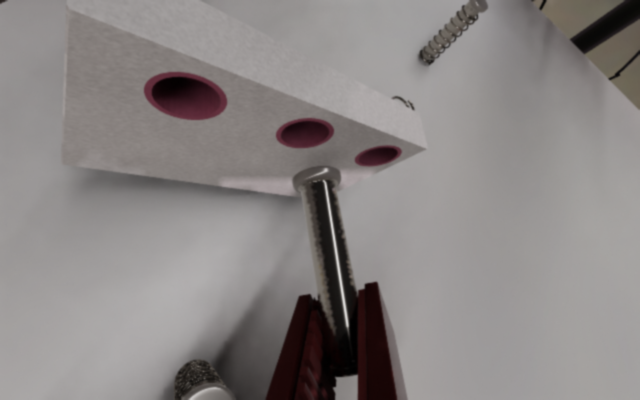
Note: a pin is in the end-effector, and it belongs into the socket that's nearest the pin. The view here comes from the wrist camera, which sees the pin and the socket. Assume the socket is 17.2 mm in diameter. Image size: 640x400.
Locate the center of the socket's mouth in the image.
(305, 134)

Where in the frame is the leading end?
(316, 175)

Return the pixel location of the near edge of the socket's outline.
(303, 121)

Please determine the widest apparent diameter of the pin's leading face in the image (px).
49 px

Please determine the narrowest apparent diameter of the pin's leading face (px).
19 px

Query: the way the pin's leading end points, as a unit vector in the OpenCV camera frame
[-0.17, -0.94, 0.31]

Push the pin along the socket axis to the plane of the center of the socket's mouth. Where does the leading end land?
(311, 133)

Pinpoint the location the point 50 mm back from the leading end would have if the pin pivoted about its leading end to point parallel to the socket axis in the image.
(334, 335)

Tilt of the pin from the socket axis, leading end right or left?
Left

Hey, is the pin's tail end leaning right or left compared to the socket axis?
Right

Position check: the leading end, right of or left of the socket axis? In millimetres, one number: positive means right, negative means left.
2.1

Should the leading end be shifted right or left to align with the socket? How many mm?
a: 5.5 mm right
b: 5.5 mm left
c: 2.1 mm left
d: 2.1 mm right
c
